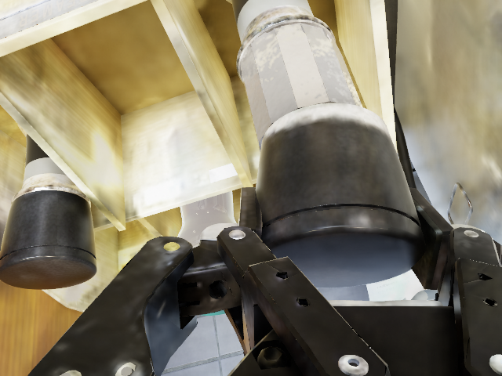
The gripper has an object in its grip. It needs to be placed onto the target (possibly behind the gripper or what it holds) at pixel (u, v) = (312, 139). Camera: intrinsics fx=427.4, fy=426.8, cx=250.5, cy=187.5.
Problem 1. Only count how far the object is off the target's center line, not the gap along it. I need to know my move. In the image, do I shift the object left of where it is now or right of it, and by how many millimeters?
Left of it, 4.0 mm
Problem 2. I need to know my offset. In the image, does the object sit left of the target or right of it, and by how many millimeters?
Right of it, 4.0 mm
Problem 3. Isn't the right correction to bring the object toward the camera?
No
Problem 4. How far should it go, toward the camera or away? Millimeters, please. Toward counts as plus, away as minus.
-13.3 mm
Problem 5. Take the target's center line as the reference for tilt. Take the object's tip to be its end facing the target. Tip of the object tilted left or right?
Right
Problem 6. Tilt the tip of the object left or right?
Left
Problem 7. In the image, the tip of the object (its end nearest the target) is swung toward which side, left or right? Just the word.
right
